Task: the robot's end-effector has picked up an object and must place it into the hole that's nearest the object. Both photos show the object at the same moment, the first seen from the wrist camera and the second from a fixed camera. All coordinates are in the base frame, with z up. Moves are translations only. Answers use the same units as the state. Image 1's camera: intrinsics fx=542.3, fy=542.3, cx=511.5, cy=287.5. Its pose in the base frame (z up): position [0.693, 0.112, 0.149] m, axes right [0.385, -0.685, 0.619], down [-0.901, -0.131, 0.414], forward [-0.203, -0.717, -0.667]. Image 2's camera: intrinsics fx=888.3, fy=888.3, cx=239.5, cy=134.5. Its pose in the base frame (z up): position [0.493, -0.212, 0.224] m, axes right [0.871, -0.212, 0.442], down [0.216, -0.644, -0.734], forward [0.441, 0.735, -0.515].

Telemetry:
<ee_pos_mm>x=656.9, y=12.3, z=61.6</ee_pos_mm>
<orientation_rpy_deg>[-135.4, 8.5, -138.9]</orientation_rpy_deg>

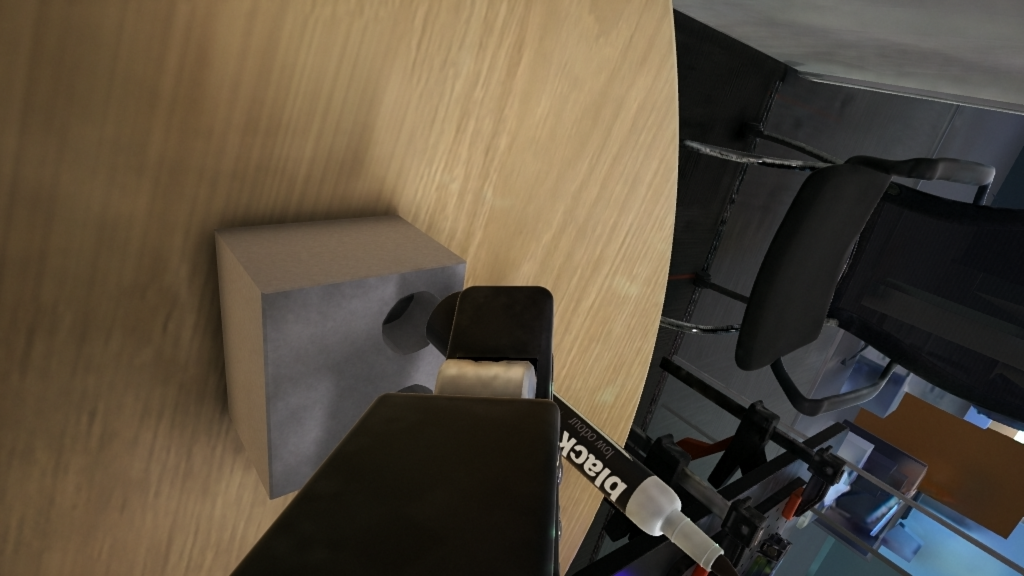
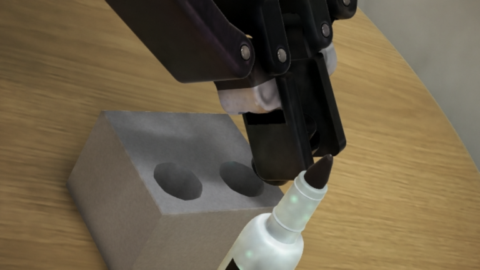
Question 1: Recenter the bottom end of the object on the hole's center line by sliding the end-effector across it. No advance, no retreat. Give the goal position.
x=650.1, y=14.7, z=61.6

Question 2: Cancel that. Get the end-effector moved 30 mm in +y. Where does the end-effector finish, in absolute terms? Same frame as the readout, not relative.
x=656.9, y=42.3, z=61.6
